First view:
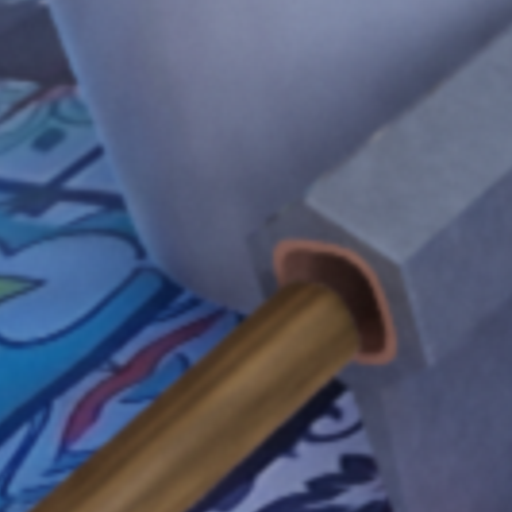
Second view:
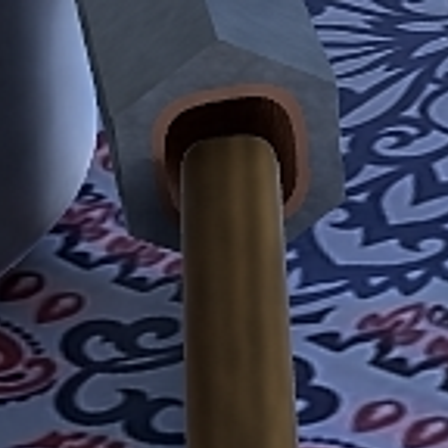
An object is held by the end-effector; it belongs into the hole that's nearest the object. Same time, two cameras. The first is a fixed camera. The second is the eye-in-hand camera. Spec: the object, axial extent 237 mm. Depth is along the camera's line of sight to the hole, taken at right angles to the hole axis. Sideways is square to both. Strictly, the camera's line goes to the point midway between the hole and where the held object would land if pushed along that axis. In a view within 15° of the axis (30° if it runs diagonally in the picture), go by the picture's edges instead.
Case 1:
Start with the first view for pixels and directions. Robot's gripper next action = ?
Swing the object's tail end 10 deg nearer to the camera, pivoting on its leading end. Then slide it straight in.
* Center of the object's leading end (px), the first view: (329, 311)
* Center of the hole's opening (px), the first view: (333, 302)
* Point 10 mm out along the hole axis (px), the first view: (254, 370)
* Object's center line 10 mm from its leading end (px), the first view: (243, 388)
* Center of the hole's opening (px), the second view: (231, 161)
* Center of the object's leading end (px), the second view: (230, 172)
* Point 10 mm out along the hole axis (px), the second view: (251, 226)
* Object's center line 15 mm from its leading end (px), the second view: (236, 299)
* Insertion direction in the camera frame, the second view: [-0.15, -0.65, 0.75]
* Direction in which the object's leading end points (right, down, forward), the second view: [-0.03, -0.75, 0.66]
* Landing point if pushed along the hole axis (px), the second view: (229, 168)
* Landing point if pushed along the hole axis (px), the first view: (333, 307)
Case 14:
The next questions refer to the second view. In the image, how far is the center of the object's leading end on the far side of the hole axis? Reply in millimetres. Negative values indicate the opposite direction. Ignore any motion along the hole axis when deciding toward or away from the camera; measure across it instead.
0.5
